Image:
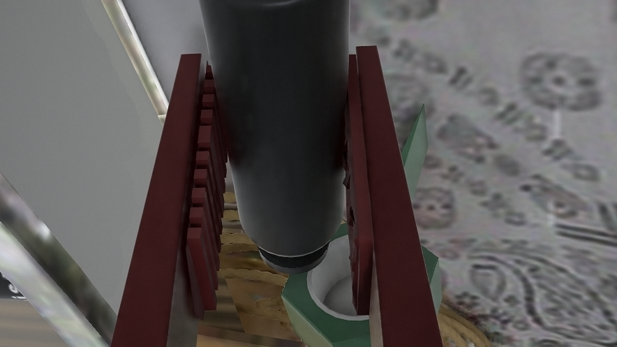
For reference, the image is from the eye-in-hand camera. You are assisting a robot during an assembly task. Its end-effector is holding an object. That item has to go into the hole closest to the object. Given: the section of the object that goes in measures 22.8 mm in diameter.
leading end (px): [293, 244]
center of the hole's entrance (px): [358, 274]
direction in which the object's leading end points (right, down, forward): [0.08, 0.56, 0.82]
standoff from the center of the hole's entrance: 15.9 mm
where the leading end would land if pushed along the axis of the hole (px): [305, 282]
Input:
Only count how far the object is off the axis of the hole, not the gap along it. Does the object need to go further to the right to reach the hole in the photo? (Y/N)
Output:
Y
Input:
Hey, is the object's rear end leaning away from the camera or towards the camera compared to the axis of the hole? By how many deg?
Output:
9 degrees towards
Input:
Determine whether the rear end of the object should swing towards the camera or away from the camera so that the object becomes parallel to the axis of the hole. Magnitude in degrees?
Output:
9 degrees away
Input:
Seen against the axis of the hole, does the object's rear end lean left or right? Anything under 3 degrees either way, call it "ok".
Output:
right
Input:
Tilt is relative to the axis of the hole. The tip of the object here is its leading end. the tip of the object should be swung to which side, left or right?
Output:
right
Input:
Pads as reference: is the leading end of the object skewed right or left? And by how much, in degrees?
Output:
0 degrees
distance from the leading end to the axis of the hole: 13.5 mm
